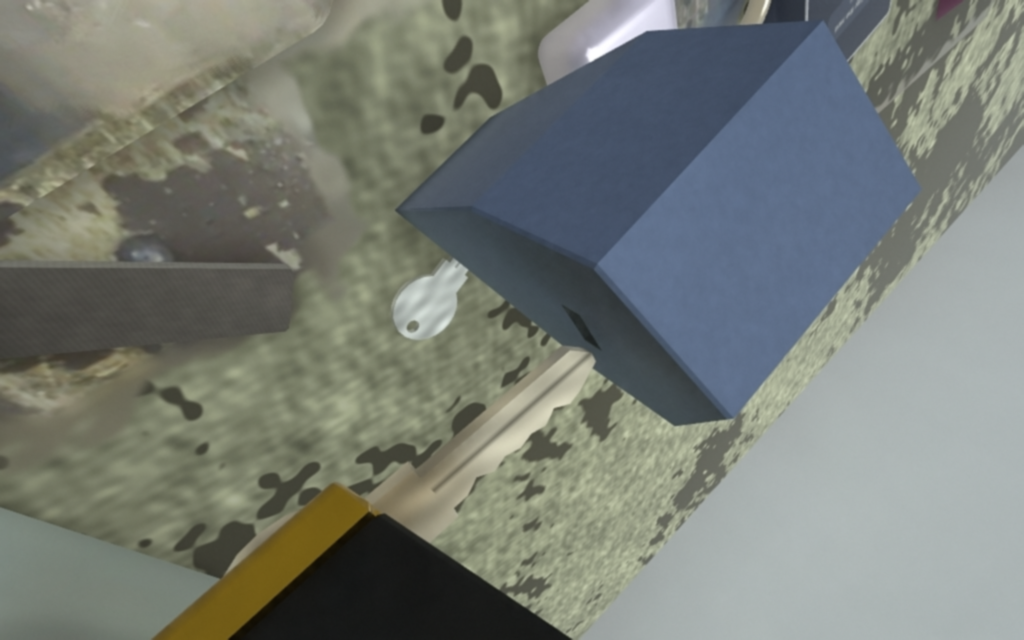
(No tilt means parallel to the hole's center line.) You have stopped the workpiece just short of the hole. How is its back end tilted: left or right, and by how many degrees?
Left, 6°
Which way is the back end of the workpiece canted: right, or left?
It's canted left.
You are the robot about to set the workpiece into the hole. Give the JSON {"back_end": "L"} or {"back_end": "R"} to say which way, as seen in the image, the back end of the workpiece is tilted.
{"back_end": "L"}
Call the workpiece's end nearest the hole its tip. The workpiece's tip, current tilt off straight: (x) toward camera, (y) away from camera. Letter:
y
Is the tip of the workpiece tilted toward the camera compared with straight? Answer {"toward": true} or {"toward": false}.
{"toward": false}
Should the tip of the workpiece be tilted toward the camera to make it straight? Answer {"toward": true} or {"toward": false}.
{"toward": true}
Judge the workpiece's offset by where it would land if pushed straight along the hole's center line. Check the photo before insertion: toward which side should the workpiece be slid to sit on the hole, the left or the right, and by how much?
The left, 3.4 mm
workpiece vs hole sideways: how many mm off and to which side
3.4 mm, right
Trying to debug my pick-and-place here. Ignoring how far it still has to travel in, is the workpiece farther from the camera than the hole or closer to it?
Closer
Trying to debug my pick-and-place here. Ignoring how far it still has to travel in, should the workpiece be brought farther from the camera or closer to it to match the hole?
Farther
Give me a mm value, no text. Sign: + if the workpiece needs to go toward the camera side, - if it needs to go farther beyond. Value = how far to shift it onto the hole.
-5.5
